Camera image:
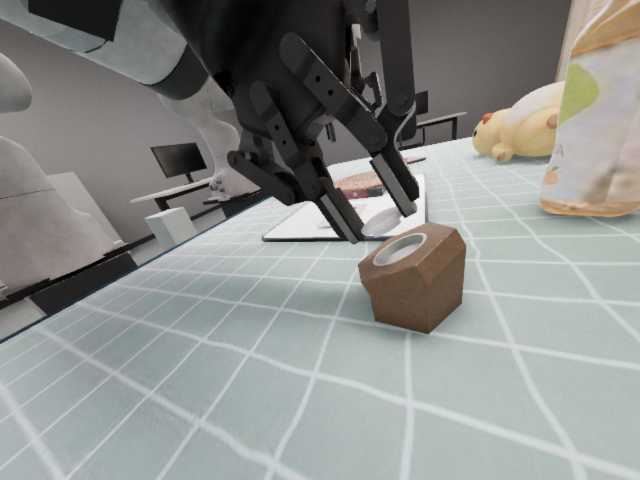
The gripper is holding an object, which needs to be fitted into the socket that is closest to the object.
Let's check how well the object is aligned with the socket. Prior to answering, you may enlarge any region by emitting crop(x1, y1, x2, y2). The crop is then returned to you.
crop(350, 190, 460, 300)
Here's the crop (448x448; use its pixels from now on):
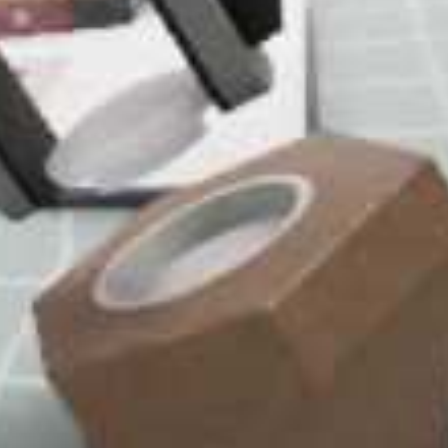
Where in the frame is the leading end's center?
[151, 158]
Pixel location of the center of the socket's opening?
[195, 239]
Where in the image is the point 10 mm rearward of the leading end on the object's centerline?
[117, 105]
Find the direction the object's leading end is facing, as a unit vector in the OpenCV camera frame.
[0.56, 0.83, 0.08]
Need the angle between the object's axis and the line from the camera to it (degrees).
78
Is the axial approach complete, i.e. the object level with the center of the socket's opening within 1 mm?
no
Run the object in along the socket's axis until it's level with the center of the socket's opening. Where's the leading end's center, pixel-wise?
[204, 241]
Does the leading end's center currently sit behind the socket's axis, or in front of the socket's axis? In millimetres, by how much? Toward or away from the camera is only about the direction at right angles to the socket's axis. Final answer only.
2.7 mm in front
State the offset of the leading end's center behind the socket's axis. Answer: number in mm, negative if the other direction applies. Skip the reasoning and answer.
-2.7
